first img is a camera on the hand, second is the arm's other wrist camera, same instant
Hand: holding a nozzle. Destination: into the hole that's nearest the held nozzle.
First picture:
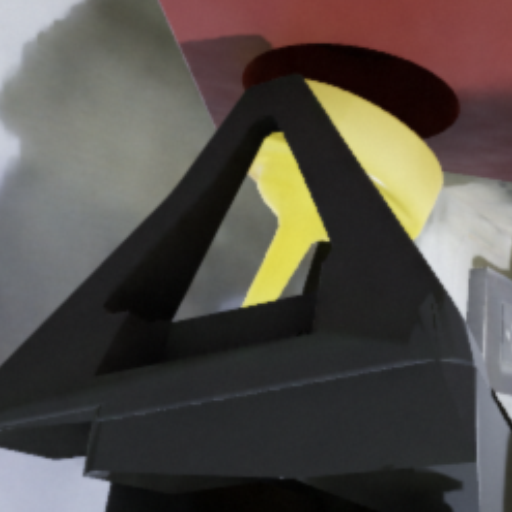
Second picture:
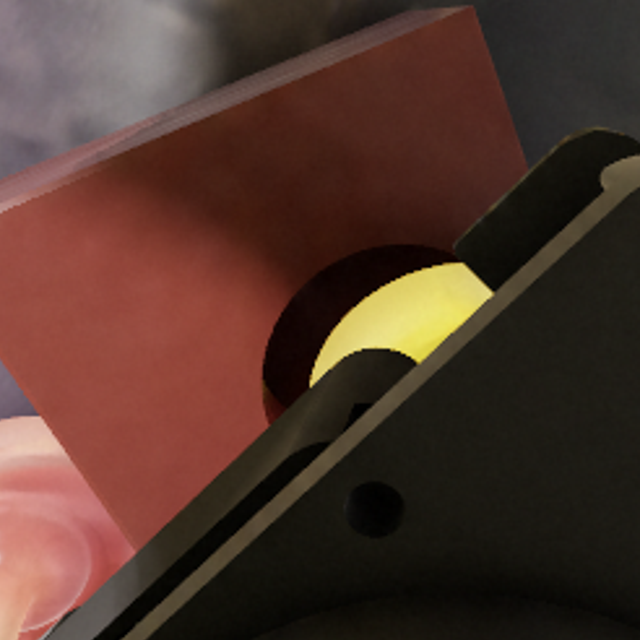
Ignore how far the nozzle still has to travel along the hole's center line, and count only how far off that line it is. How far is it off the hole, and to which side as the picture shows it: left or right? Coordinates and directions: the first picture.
1 mm to the right

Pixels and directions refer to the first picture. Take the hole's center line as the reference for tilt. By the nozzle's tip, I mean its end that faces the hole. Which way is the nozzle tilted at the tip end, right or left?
Right

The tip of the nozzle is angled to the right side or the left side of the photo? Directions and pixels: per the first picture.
It is angled to the right side.

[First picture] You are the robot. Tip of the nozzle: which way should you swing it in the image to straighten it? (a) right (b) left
b

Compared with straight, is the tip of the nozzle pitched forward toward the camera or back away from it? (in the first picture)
The tip is pitched back away from the camera.

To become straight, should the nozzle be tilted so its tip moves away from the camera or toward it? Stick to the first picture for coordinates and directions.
It should be tilted so its tip moves toward the camera.

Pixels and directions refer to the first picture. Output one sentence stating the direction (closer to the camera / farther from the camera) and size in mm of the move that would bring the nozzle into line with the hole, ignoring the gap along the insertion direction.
Move it 7 mm closer to the camera.

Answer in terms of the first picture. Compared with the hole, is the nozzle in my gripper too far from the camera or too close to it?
It's too far from the camera.

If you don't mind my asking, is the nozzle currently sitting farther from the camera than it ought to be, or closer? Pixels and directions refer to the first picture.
farther
